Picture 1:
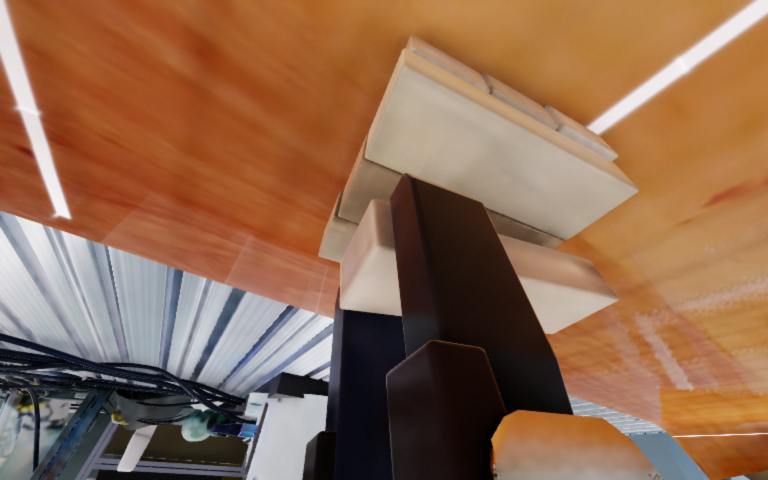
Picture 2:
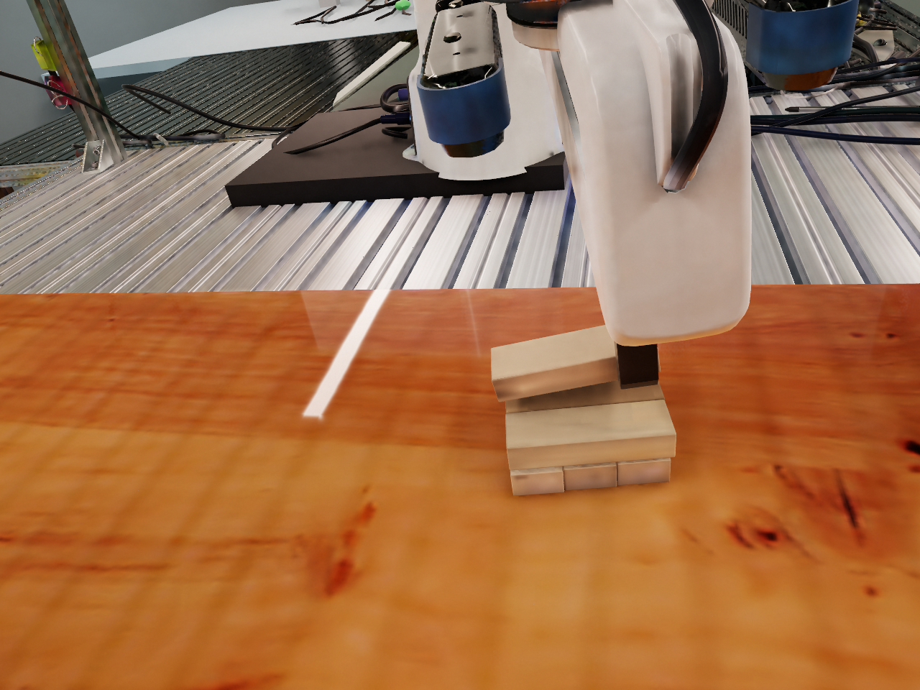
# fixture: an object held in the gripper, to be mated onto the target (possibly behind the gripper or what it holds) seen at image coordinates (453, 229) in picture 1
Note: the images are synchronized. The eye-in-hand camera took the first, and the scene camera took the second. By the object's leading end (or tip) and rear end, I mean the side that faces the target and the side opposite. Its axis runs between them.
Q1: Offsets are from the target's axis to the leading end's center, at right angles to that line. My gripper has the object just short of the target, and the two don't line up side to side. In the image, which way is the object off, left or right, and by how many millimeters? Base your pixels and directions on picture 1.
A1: Right, 4 mm

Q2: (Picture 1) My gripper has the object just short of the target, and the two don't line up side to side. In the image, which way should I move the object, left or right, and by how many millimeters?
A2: Left, 4 mm

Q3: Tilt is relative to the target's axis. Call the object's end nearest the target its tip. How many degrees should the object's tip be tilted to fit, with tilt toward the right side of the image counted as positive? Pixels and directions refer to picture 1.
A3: 8°
